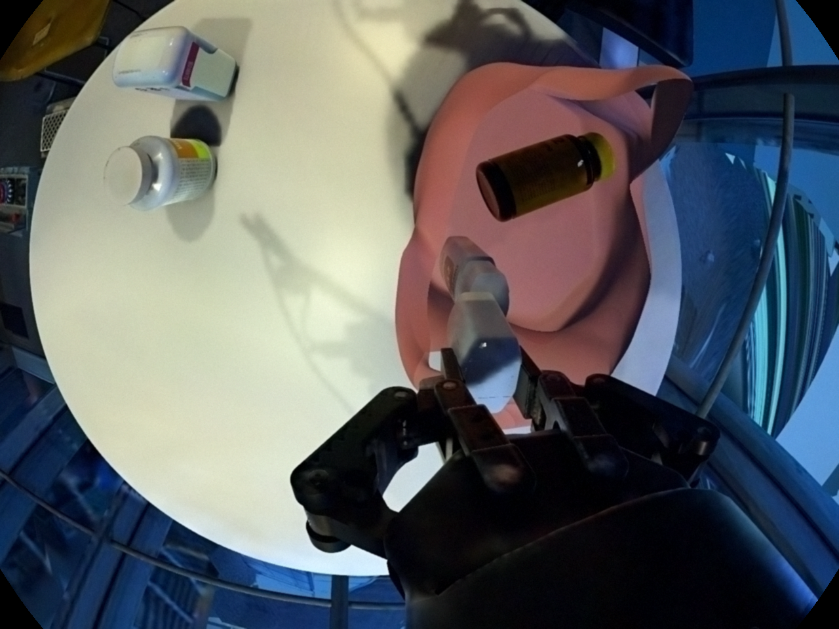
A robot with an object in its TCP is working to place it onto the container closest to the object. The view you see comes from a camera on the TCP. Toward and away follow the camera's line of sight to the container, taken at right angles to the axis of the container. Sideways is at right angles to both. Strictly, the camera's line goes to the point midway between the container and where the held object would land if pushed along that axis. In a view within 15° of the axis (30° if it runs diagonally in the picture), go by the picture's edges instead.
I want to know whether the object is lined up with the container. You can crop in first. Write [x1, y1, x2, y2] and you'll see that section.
[410, 180, 590, 360]
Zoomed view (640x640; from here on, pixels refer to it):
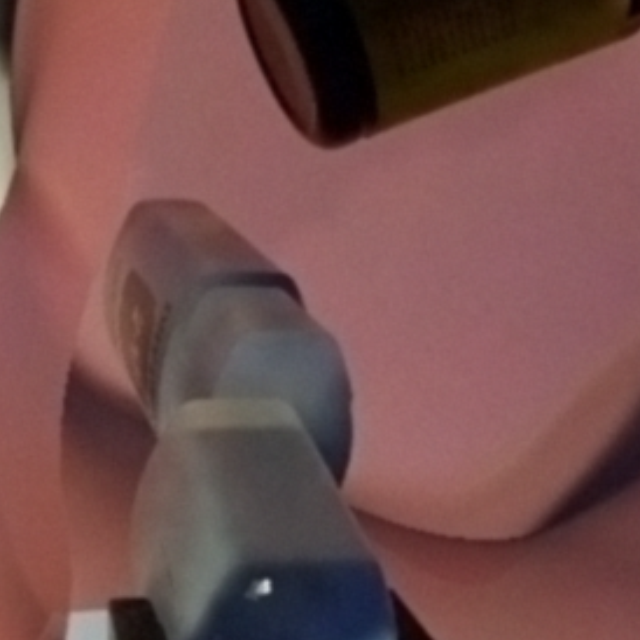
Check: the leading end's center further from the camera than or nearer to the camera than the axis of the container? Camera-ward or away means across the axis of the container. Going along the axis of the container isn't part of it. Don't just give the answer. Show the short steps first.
Leading end at (222, 529), container at (277, 449)
Gap along the axis ≈ 8.7 mm
Pushed straight on, it lands at (211, 506)
Its miss has a component of 13.8 px further from the camera
Scale that way ≈ 5.44 px/mm
Offset = 13.8 / 5.44 = 2.5 mm
Answer: further
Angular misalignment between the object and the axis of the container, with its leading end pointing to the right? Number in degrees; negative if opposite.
5
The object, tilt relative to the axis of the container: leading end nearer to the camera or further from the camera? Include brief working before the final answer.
If it were straight, the object would be seen about 30° from end-on
It's seen about 34° from end-on
Its rear end leans 34 - 30 = 4° further from the camera, so its leading end points nearer to the camera
Answer: nearer
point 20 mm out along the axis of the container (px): (313, 502)
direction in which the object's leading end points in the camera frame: [-0.04, -0.49, 0.87]
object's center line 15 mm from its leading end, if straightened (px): (245, 575)
